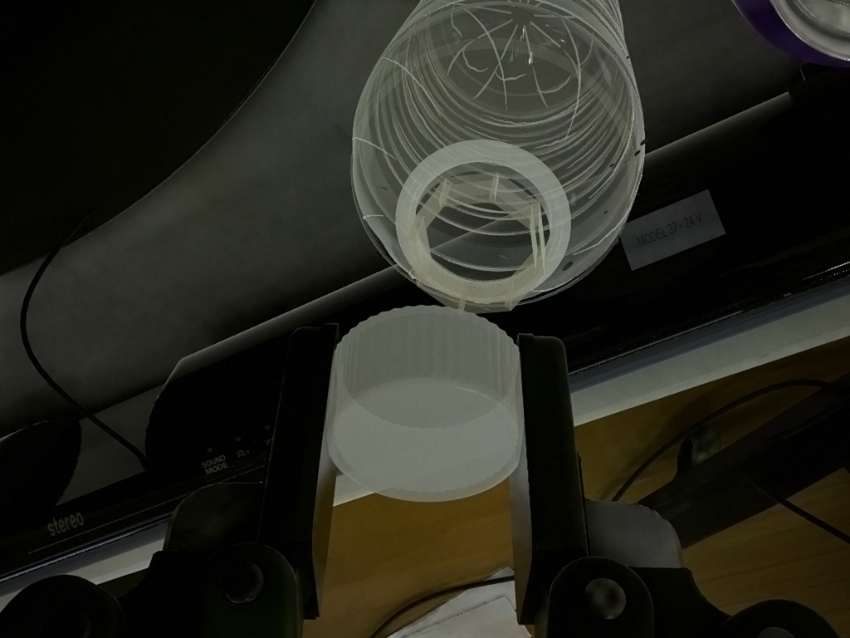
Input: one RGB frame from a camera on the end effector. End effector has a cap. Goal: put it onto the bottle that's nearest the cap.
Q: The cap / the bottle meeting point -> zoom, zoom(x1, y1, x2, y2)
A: zoom(260, 80, 740, 560)
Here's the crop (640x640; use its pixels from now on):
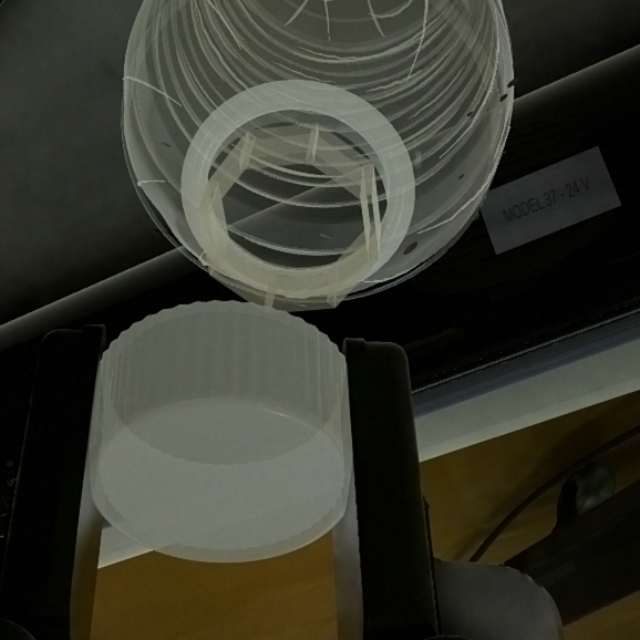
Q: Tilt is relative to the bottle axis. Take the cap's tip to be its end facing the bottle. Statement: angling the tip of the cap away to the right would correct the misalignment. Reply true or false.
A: true
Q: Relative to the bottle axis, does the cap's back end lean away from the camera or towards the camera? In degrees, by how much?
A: 13 degrees away
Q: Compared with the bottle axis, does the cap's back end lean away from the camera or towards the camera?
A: away
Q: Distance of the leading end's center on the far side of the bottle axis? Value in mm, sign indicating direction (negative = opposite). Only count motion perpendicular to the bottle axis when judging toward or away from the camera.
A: 7.2
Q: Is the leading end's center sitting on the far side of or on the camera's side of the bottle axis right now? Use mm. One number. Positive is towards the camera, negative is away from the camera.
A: -7.2
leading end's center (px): [223, 393]
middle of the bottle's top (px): [287, 235]
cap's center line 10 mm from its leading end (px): [222, 463]
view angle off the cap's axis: 48 degrees
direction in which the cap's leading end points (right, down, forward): [0.02, -0.70, 0.71]
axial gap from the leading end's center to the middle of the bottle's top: 26.9 mm
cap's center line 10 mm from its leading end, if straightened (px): [211, 446]
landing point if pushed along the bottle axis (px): [250, 277]
